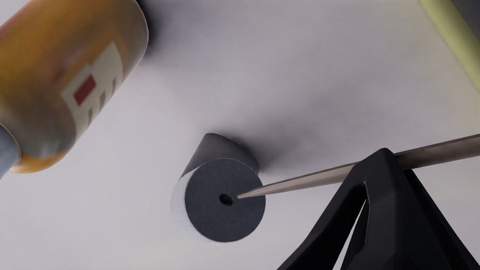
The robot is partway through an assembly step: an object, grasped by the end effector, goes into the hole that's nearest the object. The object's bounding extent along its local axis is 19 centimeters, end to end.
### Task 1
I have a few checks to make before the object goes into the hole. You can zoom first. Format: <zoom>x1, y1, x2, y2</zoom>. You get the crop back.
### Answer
<zoom>170, 160, 270, 260</zoom>
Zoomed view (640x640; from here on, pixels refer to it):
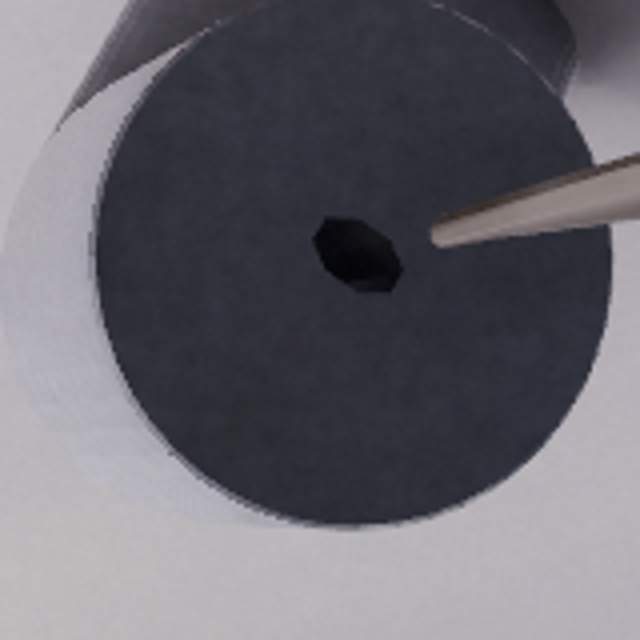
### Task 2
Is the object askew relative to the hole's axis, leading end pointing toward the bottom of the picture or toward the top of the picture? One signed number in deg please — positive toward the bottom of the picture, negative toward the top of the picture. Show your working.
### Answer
Leading end at (444, 229)
30 mm back along its center line: (620, 192)
If it were straight, that would be at (559, 201)
The difference has a component of 10.8 px toward the top of the picture
At about 14.23 px/mm, that's 10.8 / 14.23 = 0.8 mm
Its back end leans asin(0.8 / 30) = 2° that way, so its leading end points toward the bottom of the picture
Final answer: 2
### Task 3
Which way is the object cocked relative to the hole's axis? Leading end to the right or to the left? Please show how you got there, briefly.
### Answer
Leading end at (444, 229)
30 mm back along its center line: (620, 192)
If it were straight, that would be at (559, 201)
The difference has a component of 62.6 px to the right
At about 13.53 px/mm, that's 62.6 / 13.53 = 4.6 mm
Its back end leans asin(4.6 / 30) = 9° that way, so its leading end points to the left
Final answer: left
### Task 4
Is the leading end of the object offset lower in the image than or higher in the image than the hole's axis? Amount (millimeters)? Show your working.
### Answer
Leading end at (444, 229), hole at (358, 255)
Gap along the axis ≈ 14.5 mm
Pushed straight in, it lands at (397, 241)
Its miss has a component of 14.7 px toward the top of the picture
Scale that way ≈ 12.29 px/mm
Offset = 14.7 / 12.29 = 1.2 mm
Final answer: 1.2 mm higher
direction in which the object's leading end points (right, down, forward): [-0.41, 0.18, 0.89]
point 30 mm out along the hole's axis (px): (458, 231)
